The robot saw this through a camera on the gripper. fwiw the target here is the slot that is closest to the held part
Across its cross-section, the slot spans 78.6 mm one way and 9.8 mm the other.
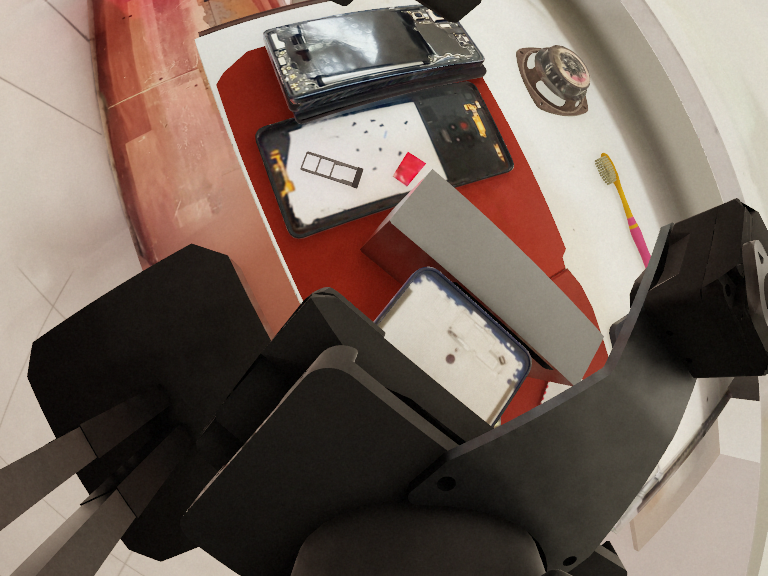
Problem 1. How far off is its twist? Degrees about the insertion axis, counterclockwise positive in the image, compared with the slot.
+4
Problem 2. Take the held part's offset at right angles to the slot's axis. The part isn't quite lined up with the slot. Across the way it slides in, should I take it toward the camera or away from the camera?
away
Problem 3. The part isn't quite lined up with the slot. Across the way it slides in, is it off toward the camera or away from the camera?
toward
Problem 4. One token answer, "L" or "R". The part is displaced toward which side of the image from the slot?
L
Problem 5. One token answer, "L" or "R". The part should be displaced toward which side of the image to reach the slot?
R
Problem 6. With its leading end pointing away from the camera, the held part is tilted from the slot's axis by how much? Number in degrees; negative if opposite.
4
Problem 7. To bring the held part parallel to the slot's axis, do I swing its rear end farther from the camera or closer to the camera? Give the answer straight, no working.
farther
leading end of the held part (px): (482, 312)
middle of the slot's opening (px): (504, 329)
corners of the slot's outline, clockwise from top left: (448, 283), (455, 281), (554, 370), (544, 368)
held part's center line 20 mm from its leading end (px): (459, 344)
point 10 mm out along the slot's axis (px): (494, 344)
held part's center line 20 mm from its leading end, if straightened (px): (459, 345)
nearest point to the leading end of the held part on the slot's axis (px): (500, 336)
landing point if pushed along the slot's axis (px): (487, 304)
